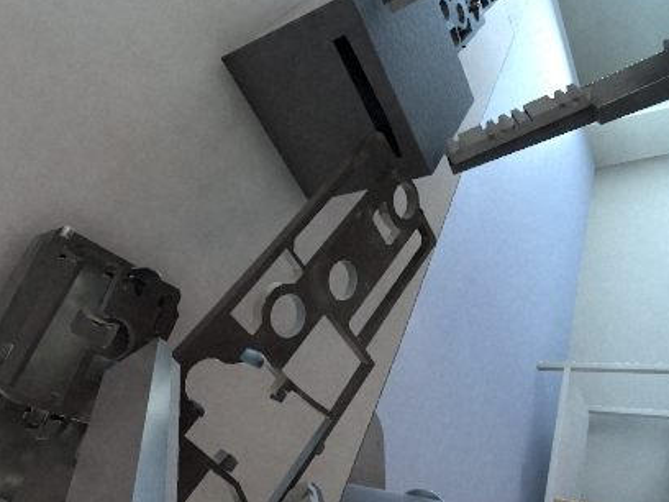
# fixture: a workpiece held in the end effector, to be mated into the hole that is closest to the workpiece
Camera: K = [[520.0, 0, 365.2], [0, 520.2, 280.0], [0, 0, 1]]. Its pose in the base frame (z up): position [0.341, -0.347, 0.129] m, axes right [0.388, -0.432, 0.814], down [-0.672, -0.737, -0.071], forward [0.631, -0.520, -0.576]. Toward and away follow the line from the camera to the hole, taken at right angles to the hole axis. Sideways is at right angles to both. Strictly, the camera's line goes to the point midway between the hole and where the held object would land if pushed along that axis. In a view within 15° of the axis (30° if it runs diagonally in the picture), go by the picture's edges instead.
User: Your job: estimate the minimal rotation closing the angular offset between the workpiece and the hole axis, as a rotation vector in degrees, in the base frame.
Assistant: [0, 12, -3]
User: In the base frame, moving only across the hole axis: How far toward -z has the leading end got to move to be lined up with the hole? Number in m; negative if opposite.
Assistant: 0.0130
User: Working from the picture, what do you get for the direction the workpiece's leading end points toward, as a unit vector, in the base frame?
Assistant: [0.98, 0.05, 0.20]
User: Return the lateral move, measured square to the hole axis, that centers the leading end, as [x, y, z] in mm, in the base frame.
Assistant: [0.0, 19.2, -13.0]
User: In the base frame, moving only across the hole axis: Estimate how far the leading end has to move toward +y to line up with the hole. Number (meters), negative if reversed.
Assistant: 0.0192
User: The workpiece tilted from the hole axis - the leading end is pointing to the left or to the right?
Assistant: Right
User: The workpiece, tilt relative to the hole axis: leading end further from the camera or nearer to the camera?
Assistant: Nearer
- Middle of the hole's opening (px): (370, 101)
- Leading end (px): (410, 184)
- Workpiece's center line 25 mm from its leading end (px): (363, 245)
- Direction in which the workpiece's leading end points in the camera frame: [0.52, -0.71, 0.47]
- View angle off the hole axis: 35 degrees
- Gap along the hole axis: 0.0204 m
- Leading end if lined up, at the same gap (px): (342, 135)
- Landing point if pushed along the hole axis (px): (432, 147)
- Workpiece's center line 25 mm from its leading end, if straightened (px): (377, 240)
